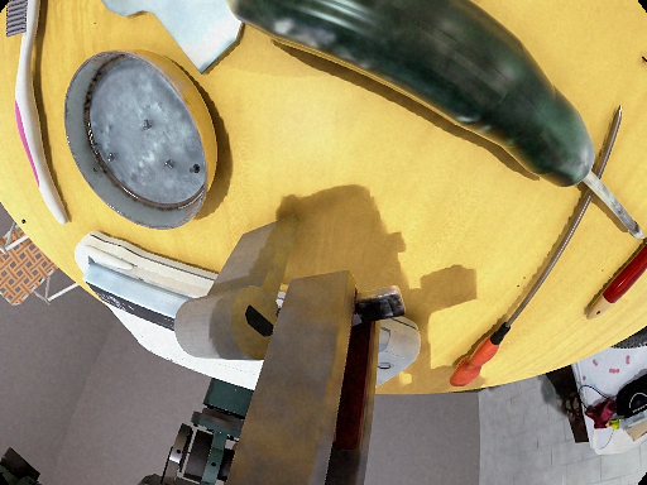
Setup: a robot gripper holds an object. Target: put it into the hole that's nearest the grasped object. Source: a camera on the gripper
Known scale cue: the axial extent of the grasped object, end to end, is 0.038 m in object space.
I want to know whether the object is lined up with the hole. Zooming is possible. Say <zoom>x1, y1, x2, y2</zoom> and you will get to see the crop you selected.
<zoom>200, 170, 410, 380</zoom>
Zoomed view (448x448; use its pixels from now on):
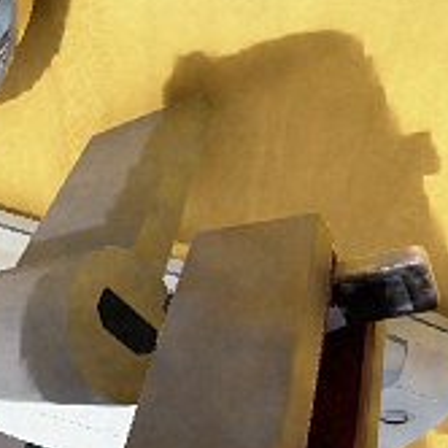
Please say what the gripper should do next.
Swing the object's rear end 5° towards the camera, pivoting on its leading end. Shift the object 4.3 mm towards the camera. Then push it straight in.
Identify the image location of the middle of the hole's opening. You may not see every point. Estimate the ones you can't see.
[127, 325]
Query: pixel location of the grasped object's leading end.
[180, 322]
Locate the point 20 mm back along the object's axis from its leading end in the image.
[305, 303]
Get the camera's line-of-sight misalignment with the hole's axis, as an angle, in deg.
47
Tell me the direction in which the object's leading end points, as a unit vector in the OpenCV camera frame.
[-0.90, 0.25, 0.37]
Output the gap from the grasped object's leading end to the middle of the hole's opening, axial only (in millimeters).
6.7
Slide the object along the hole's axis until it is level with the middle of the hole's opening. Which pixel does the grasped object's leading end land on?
[146, 325]
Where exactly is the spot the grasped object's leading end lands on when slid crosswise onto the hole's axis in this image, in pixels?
[161, 322]
